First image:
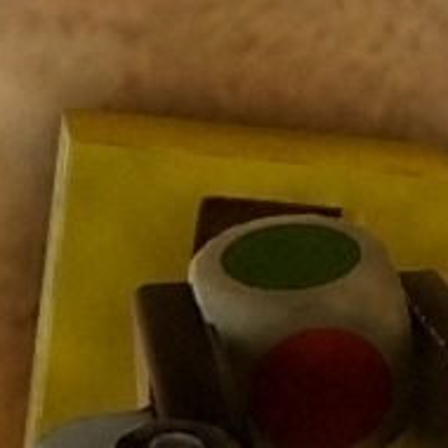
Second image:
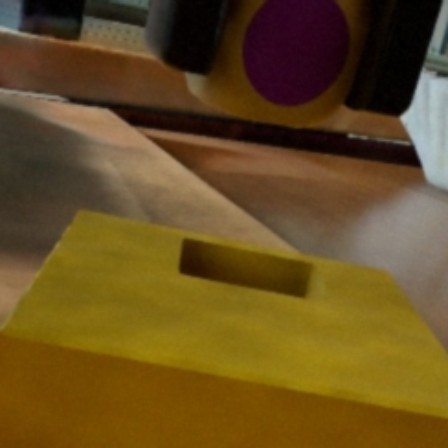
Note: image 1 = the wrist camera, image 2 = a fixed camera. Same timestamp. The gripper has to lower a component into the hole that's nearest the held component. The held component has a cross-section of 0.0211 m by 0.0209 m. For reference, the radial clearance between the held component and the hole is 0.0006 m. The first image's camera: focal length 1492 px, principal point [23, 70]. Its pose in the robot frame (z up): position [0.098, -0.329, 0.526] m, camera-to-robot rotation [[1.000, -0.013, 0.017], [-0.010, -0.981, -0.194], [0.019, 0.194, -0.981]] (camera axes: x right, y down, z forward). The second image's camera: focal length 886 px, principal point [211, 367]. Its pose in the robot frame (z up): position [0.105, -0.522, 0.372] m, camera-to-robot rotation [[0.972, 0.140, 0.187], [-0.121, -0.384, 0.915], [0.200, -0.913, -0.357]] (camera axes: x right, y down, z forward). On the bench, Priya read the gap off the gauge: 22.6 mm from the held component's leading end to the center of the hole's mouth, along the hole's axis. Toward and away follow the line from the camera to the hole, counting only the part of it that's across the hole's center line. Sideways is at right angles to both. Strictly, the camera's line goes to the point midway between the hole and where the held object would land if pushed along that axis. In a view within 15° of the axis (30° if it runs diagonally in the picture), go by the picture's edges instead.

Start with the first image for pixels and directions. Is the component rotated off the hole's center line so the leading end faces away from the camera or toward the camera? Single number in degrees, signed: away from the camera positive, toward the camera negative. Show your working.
If it were straight, the component would be seen about 22° from end-on
It's seen about 30° from end-on
Its rear end leans 30 - 22 = 8° away from the camera, so its leading end points toward the camera
Answer: -8
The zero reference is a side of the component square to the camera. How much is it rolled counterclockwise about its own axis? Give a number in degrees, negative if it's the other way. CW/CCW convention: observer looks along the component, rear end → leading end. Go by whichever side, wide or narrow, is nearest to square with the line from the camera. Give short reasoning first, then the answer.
Across its leading end, its midline runs from [190, 307] to [367, 281]
Square to the camera, that would run from [195, 327] to [362, 262]
So it's rolled about 15° clockwise
Answer: -15
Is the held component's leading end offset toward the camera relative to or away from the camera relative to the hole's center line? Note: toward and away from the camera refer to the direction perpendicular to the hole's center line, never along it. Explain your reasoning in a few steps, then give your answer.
The first image: leading end at [278, 294], hole at [272, 283]
The second image: leading end at [255, 106], hole at [252, 268]
Let g be the gap along the axis, d the offset away from the first image's camera, and s the offset to the right in the first image
s ≈ 0.0 mm
In the first image it looks 1.5 mm out along the axis: 0.37 g + 0.93 d = 1.5
In the second image it looks 23.3 mm out along the axis: 0.97 g - 0.18 d + 0.16 s = 23.3
Solving: g = 22.6 mm, d = -7.4 mm
Answer: Toward
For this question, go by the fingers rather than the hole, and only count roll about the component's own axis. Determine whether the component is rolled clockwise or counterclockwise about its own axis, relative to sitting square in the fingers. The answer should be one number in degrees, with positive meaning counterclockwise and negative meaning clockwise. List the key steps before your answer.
Across its leading end, its midline runs from [190, 307] to [367, 281]
Square in the fingers, that would run from [189, 299] to [367, 290]
So it's rolled about 6° counterclockwise
Answer: 6
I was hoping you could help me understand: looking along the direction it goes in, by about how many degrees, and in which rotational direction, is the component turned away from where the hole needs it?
15° counterclockwise
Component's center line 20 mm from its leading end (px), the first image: [316, 385]
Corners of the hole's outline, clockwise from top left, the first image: [200, 193], [368, 210], [342, 370], [178, 355]
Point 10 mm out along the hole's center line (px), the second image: [267, 203]
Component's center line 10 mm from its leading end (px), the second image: [272, 36]
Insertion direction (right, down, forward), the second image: [-0.20, 0.91, 0.36]
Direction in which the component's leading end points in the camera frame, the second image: [-0.23, 0.85, 0.48]
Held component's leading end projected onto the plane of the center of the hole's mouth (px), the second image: [223, 252]
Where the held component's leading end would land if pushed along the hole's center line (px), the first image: [246, 235]
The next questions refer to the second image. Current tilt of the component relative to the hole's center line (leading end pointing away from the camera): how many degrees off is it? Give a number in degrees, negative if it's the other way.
8
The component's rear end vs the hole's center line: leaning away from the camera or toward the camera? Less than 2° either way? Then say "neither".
Toward
